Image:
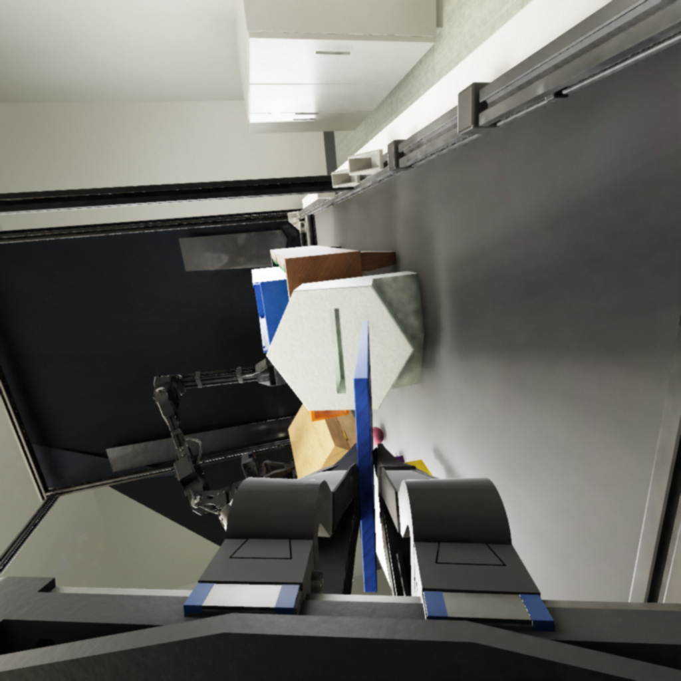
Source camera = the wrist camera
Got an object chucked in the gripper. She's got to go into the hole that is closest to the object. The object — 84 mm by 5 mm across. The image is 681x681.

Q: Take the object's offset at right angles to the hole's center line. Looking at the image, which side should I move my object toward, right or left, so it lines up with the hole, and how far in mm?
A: Left, 30.1 mm

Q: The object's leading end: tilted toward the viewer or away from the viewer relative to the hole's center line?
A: away

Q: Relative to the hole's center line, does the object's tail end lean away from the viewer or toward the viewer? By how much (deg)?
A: 9 degrees toward

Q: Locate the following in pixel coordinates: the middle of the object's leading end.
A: [367, 366]

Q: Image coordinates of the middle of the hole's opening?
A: [337, 352]

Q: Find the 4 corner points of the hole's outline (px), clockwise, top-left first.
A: [328, 308], [338, 307], [346, 393], [337, 393]

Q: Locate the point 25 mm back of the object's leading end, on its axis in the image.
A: [367, 373]

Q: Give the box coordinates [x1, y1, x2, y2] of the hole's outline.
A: [328, 307, 346, 393]

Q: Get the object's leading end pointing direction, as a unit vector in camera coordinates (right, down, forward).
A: [0.08, -0.16, 0.98]

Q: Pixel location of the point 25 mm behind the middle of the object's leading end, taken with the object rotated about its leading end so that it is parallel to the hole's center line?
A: [366, 378]

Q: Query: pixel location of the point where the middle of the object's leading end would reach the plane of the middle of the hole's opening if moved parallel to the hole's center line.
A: [368, 356]

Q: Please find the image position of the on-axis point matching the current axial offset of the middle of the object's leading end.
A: [334, 362]
